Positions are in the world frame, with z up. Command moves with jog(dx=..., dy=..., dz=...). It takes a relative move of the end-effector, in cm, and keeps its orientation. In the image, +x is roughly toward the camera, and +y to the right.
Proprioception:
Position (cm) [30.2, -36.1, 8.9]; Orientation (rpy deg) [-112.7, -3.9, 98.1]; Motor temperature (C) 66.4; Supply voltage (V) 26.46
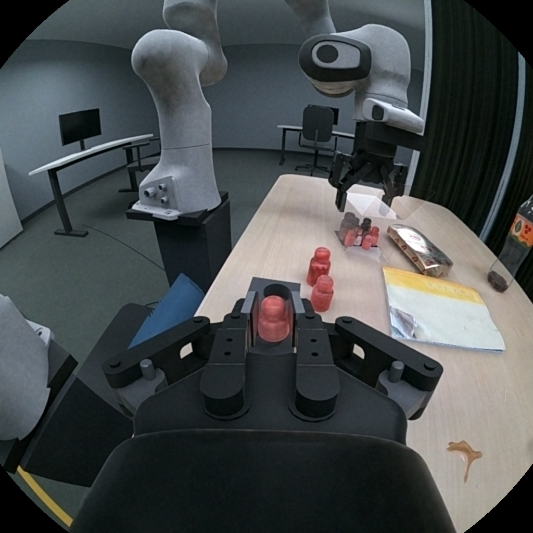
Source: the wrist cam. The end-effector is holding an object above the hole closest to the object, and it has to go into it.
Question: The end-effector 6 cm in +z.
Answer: jog(dx=0.0, dy=0.0, dz=6.0)
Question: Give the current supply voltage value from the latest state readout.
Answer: 26.46 V
